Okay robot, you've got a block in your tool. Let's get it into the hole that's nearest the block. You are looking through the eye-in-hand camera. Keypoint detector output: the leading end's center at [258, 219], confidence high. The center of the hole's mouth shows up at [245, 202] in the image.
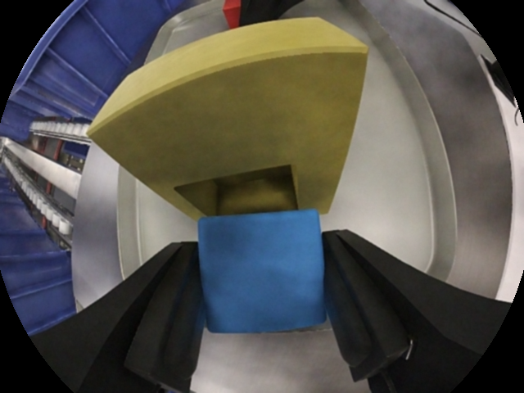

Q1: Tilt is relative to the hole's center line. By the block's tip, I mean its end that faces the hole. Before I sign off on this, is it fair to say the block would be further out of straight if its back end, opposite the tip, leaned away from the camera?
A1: Yes

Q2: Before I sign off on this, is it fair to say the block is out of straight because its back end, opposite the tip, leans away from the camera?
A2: Yes

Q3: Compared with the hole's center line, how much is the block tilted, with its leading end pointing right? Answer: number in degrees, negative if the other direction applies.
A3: -0.5

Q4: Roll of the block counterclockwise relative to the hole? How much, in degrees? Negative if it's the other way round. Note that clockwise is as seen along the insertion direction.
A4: -11.1

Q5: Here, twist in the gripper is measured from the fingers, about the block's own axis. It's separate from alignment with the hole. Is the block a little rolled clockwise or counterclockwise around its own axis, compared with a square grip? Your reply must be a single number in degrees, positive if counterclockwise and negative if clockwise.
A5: -1.3
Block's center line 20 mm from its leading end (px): [262, 271]
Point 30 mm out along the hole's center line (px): [249, 279]
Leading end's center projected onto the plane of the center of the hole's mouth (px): [256, 201]
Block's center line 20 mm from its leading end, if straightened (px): [262, 272]
